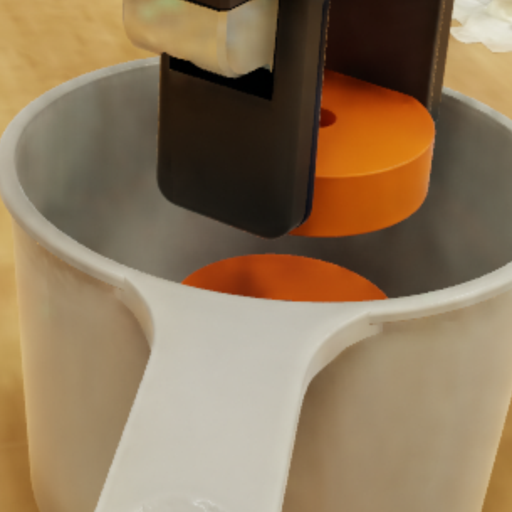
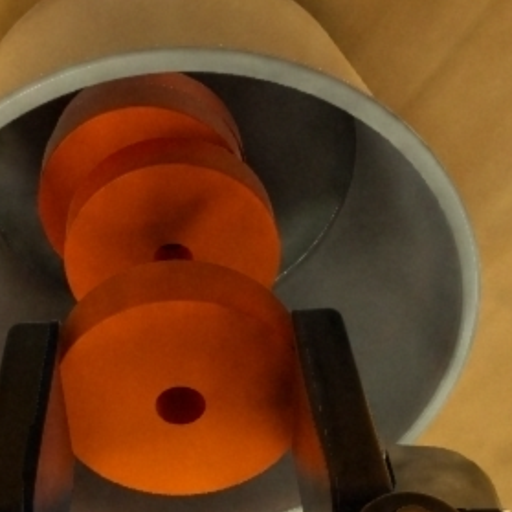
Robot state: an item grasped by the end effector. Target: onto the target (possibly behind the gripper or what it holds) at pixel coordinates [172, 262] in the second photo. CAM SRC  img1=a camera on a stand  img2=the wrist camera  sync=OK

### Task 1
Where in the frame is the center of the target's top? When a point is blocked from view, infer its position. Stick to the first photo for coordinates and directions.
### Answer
(284, 310)

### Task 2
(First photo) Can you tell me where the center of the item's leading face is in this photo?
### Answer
(307, 176)

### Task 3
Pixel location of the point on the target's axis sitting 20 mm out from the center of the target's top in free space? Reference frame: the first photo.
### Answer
(294, 198)

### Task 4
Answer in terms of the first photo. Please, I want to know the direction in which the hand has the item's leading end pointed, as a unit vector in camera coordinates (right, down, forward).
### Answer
[-0.07, 0.88, 0.47]

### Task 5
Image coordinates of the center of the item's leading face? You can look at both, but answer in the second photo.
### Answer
(179, 361)

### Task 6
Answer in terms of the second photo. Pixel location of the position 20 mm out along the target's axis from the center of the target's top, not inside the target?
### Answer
(178, 332)

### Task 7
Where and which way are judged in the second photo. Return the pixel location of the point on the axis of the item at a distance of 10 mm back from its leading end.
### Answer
(180, 406)

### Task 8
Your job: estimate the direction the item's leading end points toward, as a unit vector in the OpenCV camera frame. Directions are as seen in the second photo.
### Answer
[-0.01, -0.61, 0.79]

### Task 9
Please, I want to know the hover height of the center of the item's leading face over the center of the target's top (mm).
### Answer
24.6 mm

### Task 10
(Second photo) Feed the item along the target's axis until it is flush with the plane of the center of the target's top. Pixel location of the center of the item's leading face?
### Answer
(172, 272)

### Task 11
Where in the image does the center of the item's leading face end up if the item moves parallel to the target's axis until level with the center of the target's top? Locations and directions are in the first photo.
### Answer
(294, 315)

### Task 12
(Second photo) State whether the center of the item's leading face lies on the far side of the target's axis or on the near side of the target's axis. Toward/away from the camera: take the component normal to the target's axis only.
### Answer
Far side

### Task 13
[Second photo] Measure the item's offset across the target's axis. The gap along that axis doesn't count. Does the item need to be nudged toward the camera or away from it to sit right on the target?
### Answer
Toward it

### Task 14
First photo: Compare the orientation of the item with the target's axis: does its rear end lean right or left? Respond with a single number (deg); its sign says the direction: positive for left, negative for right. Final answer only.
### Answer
1
